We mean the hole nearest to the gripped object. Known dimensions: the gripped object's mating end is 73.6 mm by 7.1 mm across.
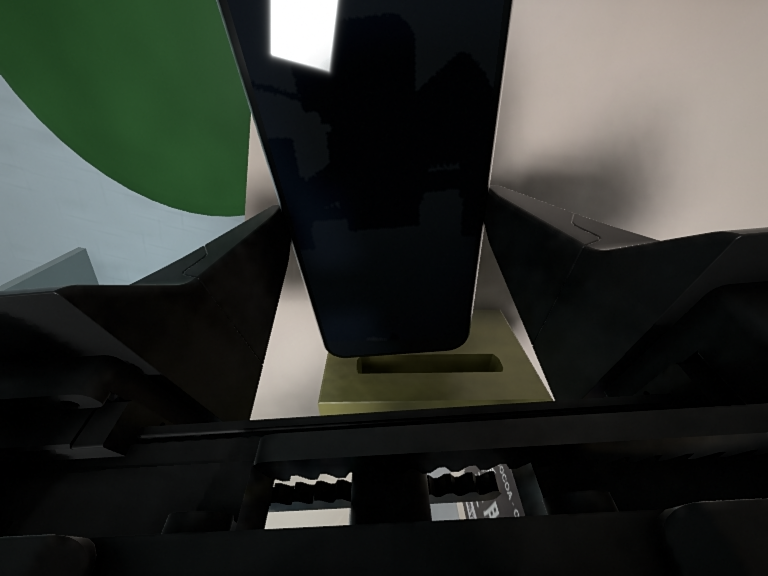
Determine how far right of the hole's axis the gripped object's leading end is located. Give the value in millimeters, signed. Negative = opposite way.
-18
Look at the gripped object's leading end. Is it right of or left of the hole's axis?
left
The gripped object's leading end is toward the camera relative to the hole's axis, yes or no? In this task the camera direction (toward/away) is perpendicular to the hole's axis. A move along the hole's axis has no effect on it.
yes
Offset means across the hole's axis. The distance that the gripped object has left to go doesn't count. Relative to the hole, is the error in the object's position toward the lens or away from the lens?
Toward the lens
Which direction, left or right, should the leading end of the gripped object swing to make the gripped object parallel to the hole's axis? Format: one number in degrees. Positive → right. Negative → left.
-5
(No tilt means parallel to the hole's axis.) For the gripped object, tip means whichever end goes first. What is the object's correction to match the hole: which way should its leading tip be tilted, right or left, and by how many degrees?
Left, 5 degrees
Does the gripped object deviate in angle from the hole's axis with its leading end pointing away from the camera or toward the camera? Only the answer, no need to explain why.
away
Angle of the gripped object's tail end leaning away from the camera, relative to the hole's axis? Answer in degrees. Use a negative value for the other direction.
-3
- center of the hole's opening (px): [429, 363]
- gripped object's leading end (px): [396, 351]
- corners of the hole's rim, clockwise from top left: [357, 355], [496, 353], [505, 371], [355, 373]
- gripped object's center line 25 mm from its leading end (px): [393, 315]
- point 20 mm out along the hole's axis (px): [432, 336]
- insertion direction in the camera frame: [0.00, 0.83, 0.56]
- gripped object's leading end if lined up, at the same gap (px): [430, 350]
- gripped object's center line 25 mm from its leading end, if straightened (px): [398, 314]
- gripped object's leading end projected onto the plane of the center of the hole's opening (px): [396, 363]
